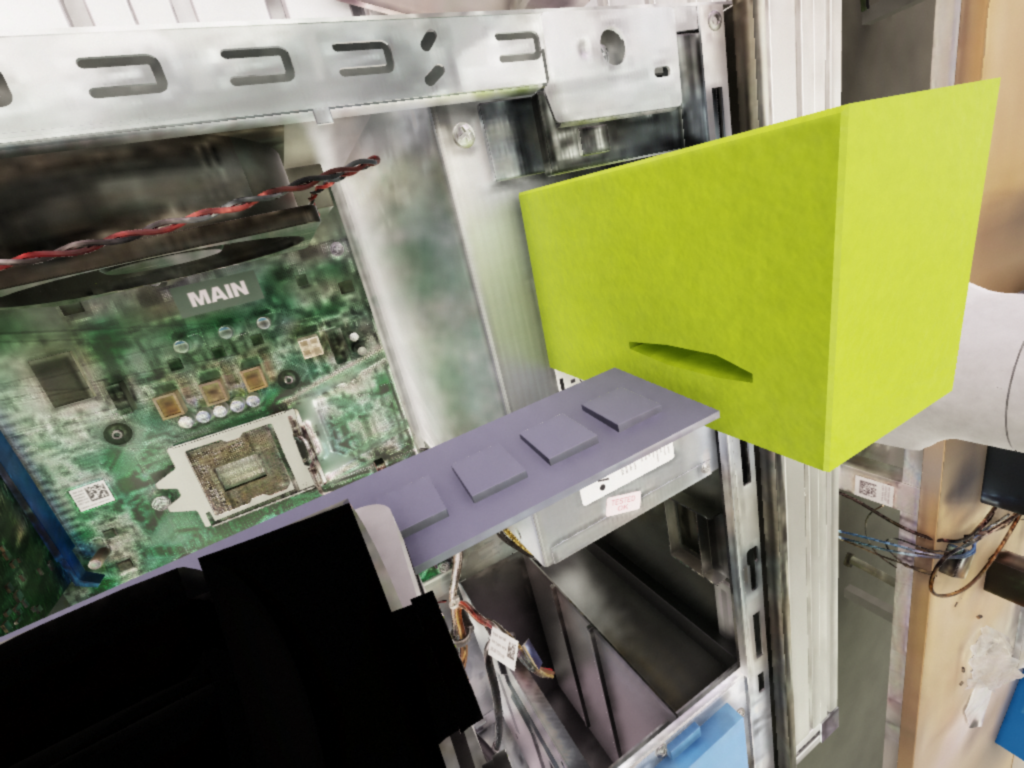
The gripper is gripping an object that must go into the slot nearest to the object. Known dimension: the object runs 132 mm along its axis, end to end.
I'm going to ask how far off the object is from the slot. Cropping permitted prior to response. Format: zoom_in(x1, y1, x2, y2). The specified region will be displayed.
zoom_in(260, 170, 830, 740)
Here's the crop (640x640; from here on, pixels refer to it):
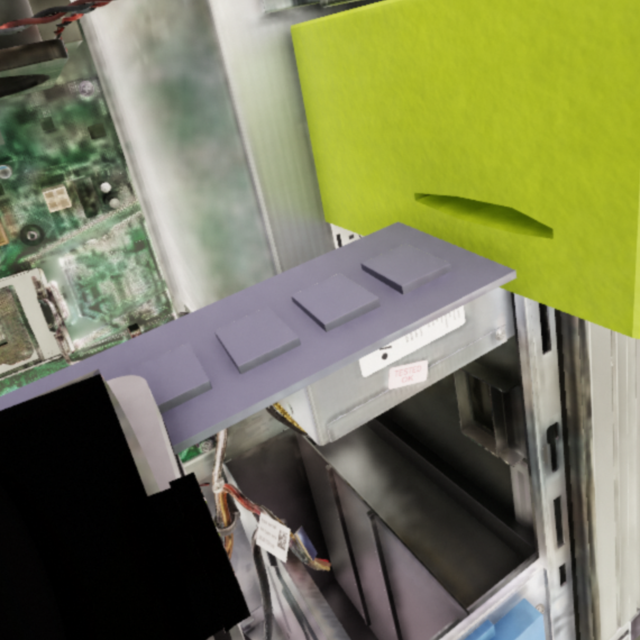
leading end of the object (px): (449, 245)
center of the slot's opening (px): (473, 211)
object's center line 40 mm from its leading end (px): (239, 343)
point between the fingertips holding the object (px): (82, 495)
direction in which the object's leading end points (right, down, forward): [0.89, -0.37, 0.28]
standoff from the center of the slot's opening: 5.6 mm
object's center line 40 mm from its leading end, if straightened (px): (242, 338)
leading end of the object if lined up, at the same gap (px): (449, 221)
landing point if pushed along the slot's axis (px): (472, 235)

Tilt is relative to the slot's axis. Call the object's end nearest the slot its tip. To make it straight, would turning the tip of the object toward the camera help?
No

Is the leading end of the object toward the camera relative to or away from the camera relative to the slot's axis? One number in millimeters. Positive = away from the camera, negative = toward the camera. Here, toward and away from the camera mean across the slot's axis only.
2.8

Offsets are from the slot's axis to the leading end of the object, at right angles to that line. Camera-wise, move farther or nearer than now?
Nearer
